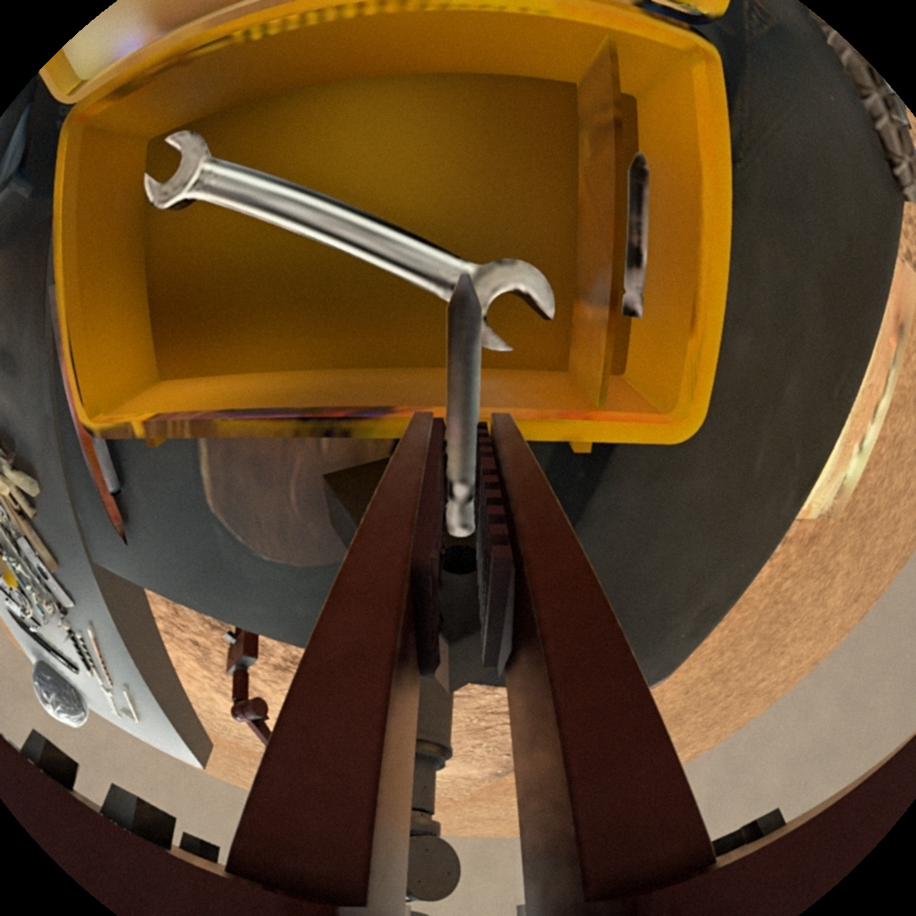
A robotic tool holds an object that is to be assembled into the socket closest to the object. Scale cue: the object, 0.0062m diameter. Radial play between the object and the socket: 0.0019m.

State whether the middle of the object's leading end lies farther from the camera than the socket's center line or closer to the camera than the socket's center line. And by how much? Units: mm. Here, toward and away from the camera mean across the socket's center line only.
4.2 mm farther
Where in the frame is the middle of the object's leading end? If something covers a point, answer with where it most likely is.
(460, 529)
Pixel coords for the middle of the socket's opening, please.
(460, 559)
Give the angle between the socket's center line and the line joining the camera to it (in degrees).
49
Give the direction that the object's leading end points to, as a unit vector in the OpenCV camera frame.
[-0.01, 0.90, 0.43]
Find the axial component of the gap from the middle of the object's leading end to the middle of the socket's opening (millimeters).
5.2
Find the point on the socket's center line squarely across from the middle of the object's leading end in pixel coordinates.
(460, 541)
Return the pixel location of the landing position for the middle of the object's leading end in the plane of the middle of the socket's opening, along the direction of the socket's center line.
(460, 547)
